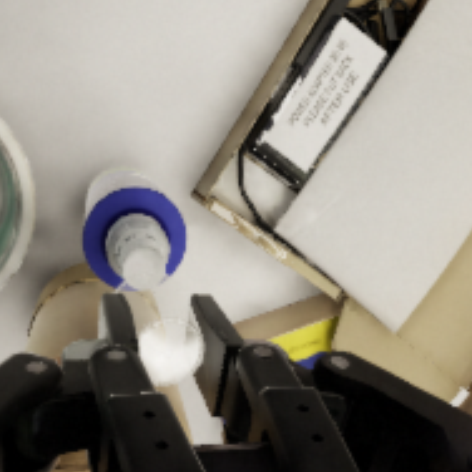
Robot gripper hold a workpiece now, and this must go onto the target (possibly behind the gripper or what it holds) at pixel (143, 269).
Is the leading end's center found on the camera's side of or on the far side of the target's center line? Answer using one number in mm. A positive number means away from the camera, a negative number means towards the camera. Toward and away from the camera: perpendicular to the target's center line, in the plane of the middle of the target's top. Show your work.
Leading end at [149, 311], target at [143, 269]
Gap along the axis ≈ 34.8 mm
Pushed straight on, it lands at [141, 281]
Its miss has a component of 11.1 px away from the camera
Scale that way ≈ 2.47 px/mm
Offset = 11.1 / 2.47 = 4.5 mm
Final answer: 4.5

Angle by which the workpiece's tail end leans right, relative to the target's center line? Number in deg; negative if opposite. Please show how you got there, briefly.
Leading end at [149, 311]
30 mm back along its center line: [166, 348]
If it were straight, that would be at [158, 347]
The difference has a component of 7.3 px right
At about 3.57 px/mm, that's 7.3 / 3.57 = 2.0 mm
Its tail end leans asin(2.0 / 30) = 4° that way, so its leading end points left
Final answer: 4

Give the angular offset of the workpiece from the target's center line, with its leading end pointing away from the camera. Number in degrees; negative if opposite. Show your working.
If it were straight, the workpiece would be seen about 20° from end-on
It's seen about 23° from end-on
Its tail end leans 23 - 20 = 3° away from the camera, so its leading end points towards the camera
Final answer: -3

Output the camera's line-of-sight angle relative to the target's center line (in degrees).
16
